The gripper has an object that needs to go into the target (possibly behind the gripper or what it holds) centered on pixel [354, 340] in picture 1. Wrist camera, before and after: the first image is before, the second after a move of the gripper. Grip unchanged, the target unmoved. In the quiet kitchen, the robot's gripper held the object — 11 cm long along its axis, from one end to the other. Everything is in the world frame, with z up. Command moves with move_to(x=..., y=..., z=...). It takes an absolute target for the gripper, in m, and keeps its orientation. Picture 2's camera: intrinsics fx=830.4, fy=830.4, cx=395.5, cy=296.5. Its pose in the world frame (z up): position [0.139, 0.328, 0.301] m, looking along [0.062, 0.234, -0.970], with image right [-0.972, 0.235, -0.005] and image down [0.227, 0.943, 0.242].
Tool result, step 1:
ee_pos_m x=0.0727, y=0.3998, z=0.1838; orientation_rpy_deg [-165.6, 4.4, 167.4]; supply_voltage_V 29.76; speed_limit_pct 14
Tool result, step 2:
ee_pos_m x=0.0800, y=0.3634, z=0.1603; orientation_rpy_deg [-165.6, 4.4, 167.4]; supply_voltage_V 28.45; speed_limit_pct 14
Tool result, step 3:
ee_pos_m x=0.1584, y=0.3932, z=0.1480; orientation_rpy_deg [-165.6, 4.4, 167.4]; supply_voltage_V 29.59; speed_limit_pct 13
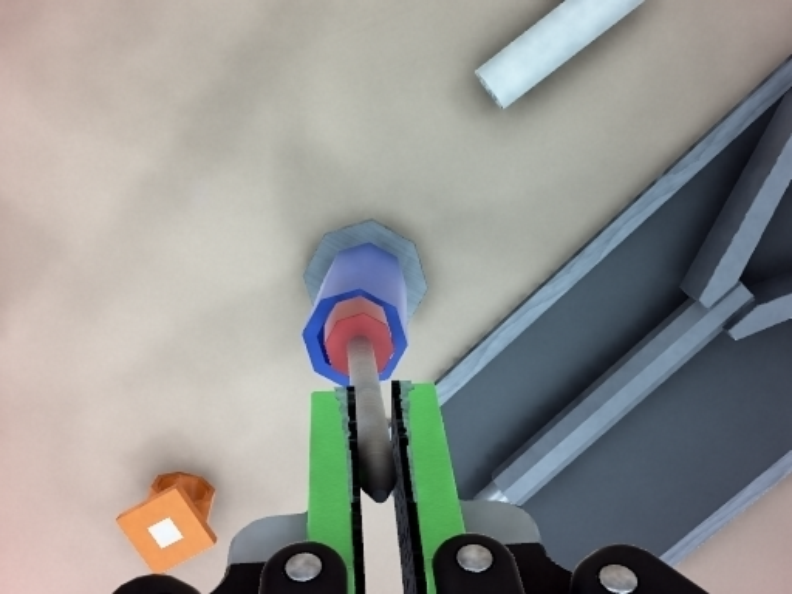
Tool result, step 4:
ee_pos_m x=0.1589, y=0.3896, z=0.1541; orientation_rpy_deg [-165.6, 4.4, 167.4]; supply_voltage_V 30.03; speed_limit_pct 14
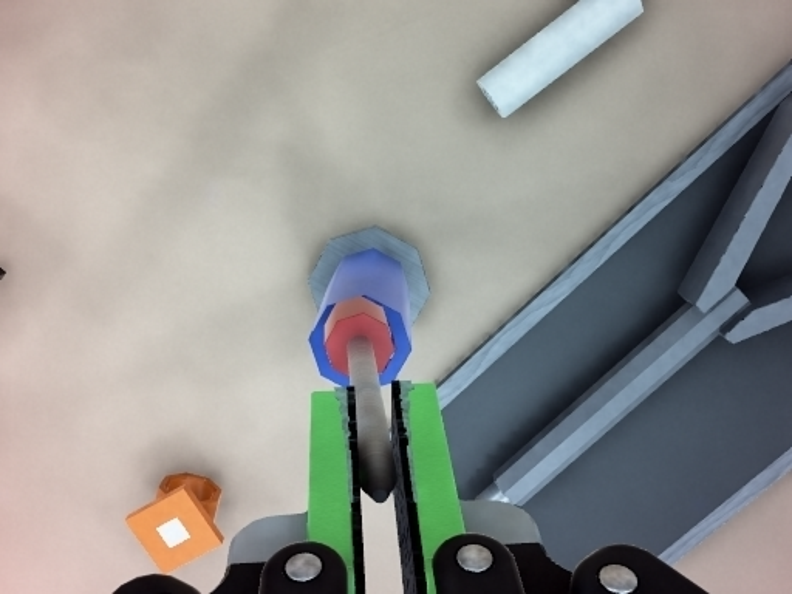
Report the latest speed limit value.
14%
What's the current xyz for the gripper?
x=0.1589, y=0.3896, z=0.1541
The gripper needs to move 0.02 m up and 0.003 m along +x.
move_to(x=0.1619, y=0.3896, z=0.1741)
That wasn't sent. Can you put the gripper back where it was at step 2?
move_to(x=0.0800, y=0.3634, z=0.1603)
